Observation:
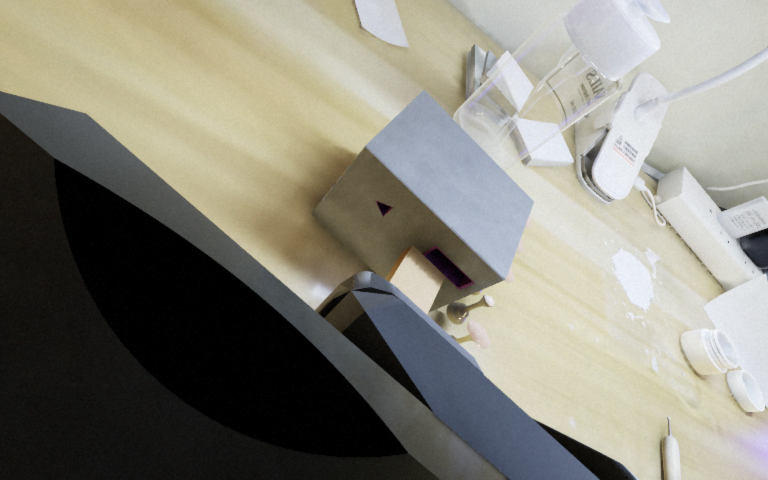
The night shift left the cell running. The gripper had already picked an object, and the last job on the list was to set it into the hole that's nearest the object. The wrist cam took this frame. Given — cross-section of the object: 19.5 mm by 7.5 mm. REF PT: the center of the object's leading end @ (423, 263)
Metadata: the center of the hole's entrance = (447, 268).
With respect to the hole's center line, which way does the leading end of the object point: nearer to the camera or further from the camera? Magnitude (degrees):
further, 4 degrees
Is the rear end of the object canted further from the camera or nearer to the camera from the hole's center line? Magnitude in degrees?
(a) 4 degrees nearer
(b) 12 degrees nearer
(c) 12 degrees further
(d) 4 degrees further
a
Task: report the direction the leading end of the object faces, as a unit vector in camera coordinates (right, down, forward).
[0.42, -0.59, 0.69]
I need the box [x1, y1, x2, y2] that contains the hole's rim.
[424, 247, 472, 287]
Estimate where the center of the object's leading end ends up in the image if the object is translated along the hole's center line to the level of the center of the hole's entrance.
(426, 259)
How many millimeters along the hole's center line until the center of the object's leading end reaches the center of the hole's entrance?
2.7 mm
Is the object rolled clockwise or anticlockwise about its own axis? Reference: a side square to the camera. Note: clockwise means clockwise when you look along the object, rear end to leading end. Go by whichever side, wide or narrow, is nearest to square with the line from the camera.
clockwise
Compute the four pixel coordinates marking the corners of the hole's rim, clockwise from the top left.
(424, 255), (436, 247), (472, 281), (458, 287)
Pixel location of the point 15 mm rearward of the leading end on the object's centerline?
(410, 288)
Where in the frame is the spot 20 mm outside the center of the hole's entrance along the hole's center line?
(429, 303)
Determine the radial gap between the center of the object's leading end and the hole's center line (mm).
9.7 mm
